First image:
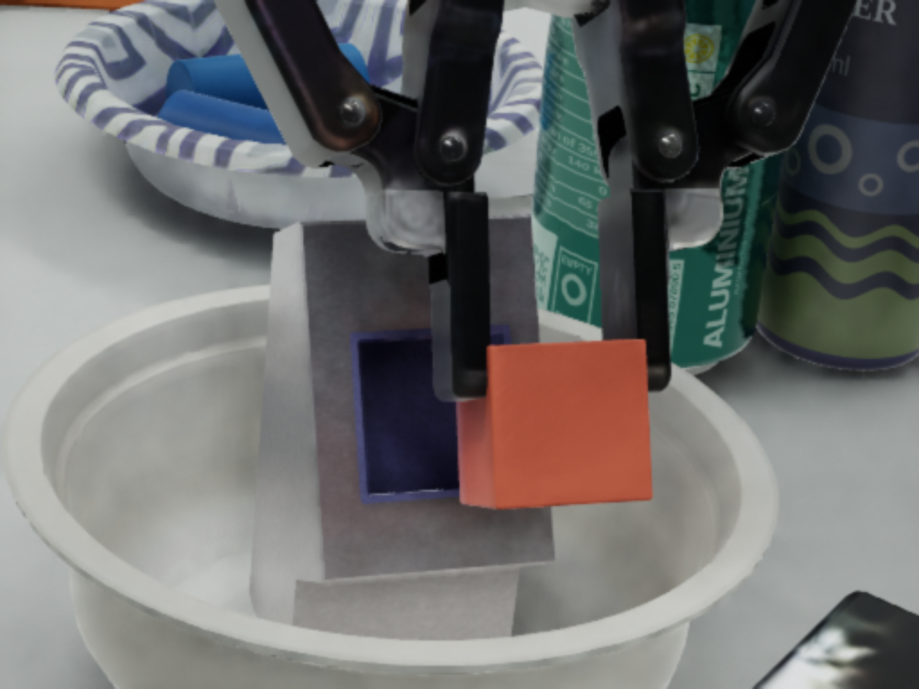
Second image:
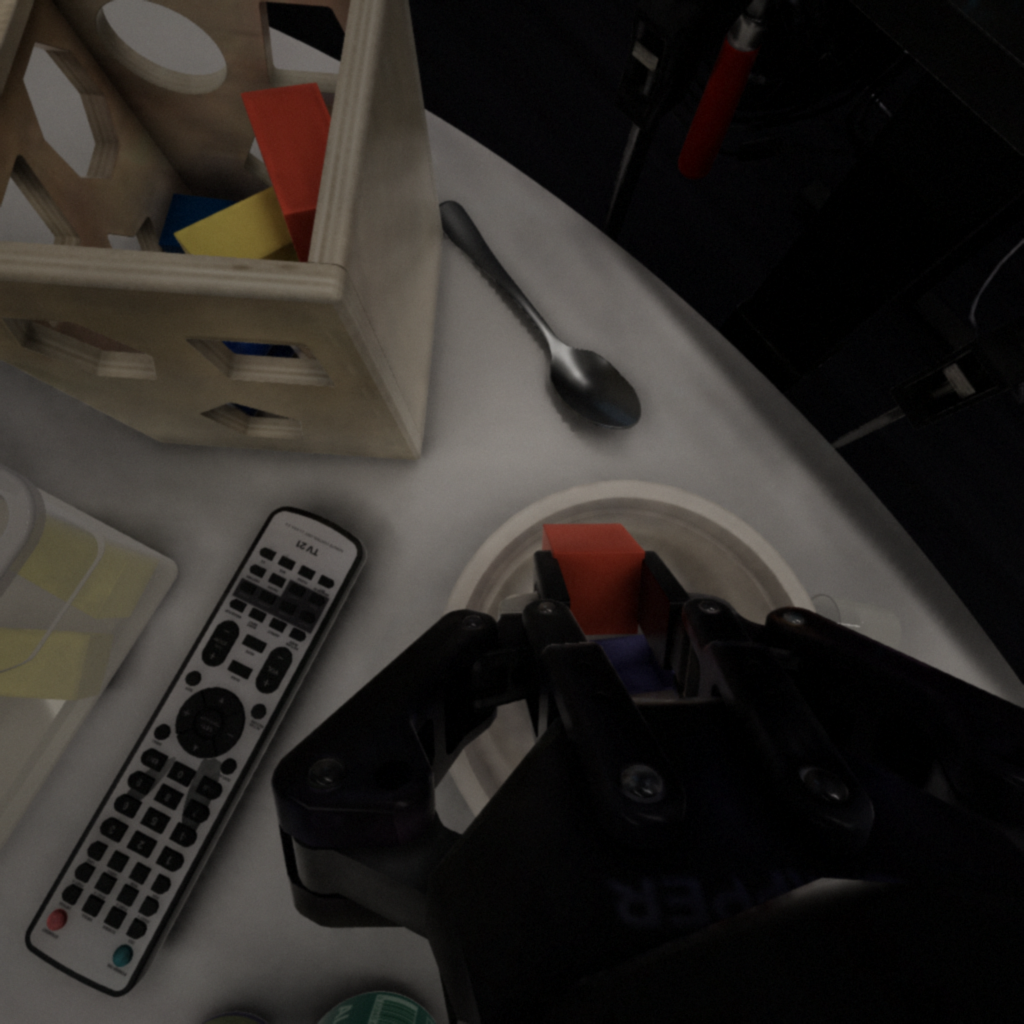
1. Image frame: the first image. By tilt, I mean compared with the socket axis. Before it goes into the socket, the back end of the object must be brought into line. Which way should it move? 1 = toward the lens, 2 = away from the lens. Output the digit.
2
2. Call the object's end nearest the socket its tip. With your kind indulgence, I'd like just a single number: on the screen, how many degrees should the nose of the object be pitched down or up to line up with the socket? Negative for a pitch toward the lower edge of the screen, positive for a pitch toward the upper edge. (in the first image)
-3°
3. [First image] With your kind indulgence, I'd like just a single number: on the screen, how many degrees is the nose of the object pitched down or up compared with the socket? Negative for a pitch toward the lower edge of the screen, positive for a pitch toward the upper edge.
+3°
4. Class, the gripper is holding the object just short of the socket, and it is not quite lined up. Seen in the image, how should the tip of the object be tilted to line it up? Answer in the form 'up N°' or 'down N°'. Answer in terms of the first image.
down 3°
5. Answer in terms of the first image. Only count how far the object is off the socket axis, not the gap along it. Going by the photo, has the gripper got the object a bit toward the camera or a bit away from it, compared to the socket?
A bit away from the camera, 12.6 mm.
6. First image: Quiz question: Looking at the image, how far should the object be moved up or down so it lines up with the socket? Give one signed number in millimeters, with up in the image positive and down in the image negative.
+4.0 mm
